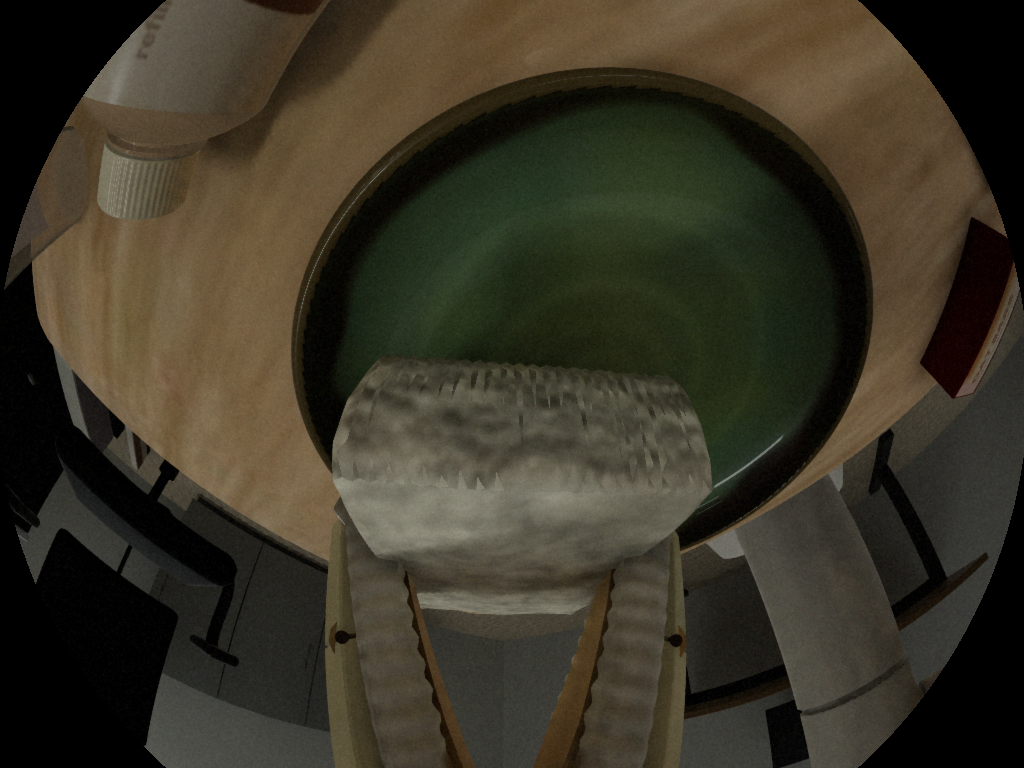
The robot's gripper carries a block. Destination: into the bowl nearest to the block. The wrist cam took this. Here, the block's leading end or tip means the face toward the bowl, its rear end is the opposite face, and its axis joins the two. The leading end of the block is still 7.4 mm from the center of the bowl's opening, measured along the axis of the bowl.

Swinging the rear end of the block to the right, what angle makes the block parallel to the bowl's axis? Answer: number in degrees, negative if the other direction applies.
1

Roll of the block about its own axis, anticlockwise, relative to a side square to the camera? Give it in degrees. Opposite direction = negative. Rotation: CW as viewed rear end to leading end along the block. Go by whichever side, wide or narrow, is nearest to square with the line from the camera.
-5

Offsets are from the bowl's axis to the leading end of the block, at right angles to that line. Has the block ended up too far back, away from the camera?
Yes

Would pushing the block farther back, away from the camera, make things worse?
Yes

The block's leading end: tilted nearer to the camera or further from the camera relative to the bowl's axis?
nearer

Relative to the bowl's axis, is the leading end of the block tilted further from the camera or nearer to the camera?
nearer

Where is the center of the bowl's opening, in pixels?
(621, 451)

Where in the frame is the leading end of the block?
(510, 494)

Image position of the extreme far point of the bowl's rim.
(610, 565)

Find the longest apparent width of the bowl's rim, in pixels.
572

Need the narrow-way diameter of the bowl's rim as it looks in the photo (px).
468

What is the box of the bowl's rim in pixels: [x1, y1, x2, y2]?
[303, 87, 866, 569]

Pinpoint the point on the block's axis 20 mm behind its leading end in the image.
(509, 554)

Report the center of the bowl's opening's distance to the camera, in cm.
11.3 cm

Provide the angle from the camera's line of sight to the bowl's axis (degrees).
52

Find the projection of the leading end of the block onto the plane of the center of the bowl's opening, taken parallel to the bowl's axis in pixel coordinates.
(510, 475)

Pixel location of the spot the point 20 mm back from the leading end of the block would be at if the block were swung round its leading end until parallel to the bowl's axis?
(509, 552)
